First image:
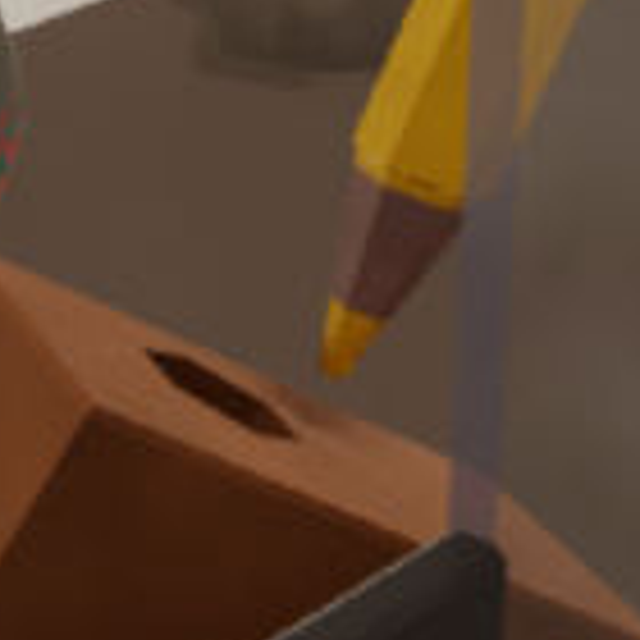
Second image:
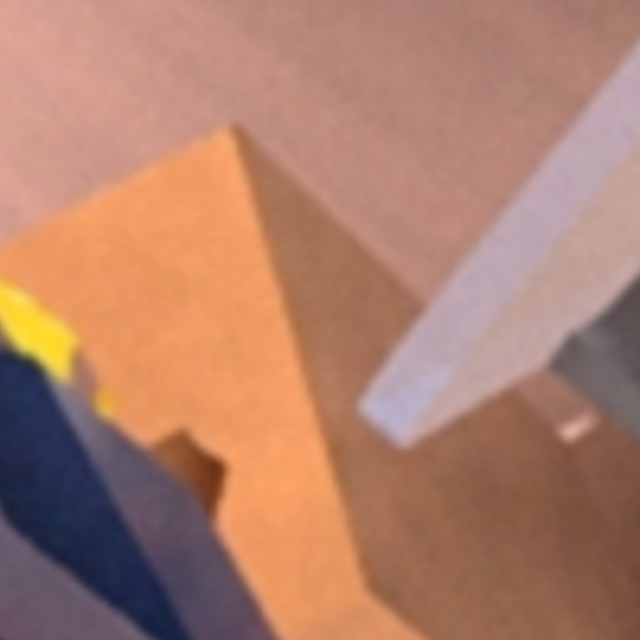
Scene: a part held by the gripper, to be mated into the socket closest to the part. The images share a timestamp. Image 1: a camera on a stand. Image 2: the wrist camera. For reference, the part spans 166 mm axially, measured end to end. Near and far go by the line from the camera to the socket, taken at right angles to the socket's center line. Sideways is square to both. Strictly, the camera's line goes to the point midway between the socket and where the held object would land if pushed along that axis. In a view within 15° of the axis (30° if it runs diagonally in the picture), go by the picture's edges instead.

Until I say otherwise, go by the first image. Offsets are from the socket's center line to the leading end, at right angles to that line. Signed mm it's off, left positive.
-4 mm
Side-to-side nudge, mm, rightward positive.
-4 mm
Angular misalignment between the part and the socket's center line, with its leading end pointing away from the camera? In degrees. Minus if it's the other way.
7
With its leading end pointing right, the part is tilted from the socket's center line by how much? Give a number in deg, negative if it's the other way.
8
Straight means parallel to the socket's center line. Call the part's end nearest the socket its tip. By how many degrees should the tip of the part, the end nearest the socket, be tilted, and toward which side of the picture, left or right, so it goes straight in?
8° to the left
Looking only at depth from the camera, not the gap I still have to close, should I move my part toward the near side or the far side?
Toward the near side.
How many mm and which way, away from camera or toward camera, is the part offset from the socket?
4 mm away from the camera.
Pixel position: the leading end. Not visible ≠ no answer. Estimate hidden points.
(330, 373)
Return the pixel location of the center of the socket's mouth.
(221, 394)
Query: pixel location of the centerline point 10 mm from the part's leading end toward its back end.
(406, 204)
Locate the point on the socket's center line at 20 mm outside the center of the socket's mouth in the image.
(429, 58)
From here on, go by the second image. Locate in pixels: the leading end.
(105, 410)
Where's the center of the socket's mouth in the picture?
(165, 497)
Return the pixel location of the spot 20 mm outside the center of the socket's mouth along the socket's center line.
(10, 370)
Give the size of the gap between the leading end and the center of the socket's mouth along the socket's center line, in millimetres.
3 mm
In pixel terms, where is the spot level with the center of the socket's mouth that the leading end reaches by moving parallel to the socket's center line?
(128, 429)
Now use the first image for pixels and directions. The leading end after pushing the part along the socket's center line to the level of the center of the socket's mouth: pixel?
(299, 422)
